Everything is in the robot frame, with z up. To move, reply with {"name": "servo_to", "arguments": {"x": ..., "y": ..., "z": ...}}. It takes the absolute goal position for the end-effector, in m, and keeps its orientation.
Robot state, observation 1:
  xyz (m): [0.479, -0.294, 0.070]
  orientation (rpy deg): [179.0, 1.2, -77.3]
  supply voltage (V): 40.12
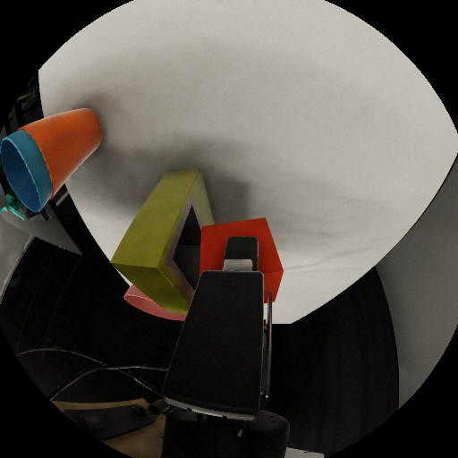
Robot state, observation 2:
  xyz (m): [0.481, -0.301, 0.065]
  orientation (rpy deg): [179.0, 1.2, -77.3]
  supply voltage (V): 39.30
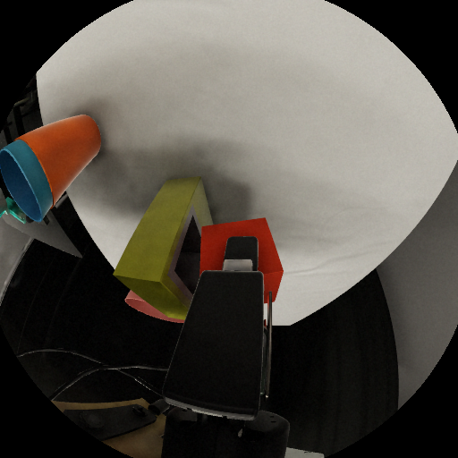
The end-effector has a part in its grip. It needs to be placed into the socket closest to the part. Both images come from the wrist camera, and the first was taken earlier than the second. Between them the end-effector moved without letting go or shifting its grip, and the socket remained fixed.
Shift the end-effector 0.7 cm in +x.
{"name": "servo_to", "arguments": {"x": 0.488, "y": -0.301, "z": 0.065}}
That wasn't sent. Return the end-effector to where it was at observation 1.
{"name": "servo_to", "arguments": {"x": 0.479, "y": -0.294, "z": 0.070}}
